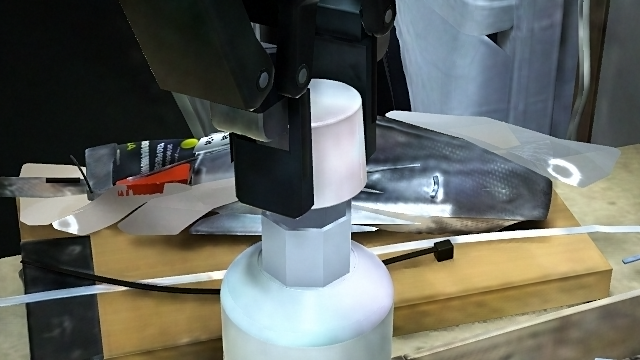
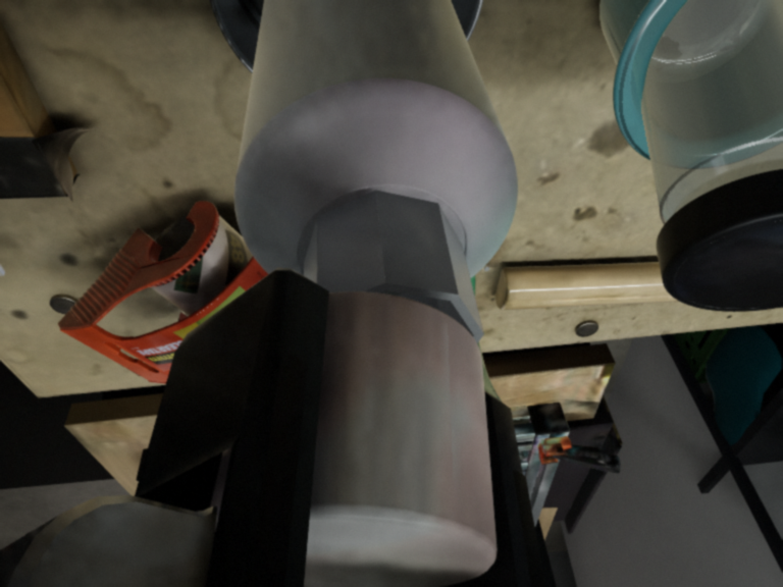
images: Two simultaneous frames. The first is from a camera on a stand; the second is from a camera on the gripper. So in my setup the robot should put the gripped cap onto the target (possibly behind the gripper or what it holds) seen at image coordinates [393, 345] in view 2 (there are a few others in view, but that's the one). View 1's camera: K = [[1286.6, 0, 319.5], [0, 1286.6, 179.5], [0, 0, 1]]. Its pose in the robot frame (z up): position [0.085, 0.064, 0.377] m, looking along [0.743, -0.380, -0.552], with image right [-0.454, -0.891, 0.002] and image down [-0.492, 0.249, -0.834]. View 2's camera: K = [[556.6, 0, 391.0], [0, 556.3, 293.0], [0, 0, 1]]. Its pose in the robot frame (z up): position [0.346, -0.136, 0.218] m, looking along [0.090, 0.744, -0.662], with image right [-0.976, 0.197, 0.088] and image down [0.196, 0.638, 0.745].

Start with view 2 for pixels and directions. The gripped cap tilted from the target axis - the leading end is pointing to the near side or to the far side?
near side
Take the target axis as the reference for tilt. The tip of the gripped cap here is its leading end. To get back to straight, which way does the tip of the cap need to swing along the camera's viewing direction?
Away from the camera
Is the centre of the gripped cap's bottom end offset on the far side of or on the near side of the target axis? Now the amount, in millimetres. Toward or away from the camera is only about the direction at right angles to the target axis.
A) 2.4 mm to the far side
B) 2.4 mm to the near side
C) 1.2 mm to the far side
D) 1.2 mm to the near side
B
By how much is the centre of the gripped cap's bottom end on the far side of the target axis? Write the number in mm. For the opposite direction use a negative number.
-2.4
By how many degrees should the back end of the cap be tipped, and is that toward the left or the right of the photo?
7°, toward the right.
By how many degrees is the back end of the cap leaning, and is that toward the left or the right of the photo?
7°, toward the left.
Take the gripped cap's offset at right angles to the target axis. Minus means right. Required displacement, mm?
-4.4 mm
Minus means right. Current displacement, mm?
4.4 mm
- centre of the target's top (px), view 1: (306, 205)
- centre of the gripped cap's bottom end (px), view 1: (310, 182)
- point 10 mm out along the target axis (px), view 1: (306, 175)
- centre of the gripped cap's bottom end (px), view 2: (364, 363)
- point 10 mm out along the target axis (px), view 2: (399, 404)
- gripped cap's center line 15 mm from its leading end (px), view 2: (356, 468)
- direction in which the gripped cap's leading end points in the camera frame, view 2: [0.04, -0.78, 0.63]
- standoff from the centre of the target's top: 4.4 mm
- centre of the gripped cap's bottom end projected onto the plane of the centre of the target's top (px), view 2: (362, 337)
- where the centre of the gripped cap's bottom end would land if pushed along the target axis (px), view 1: (310, 195)
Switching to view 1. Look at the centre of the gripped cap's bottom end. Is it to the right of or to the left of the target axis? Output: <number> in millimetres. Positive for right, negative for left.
1.0
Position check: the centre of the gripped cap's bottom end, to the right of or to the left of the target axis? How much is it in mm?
1.0 mm right
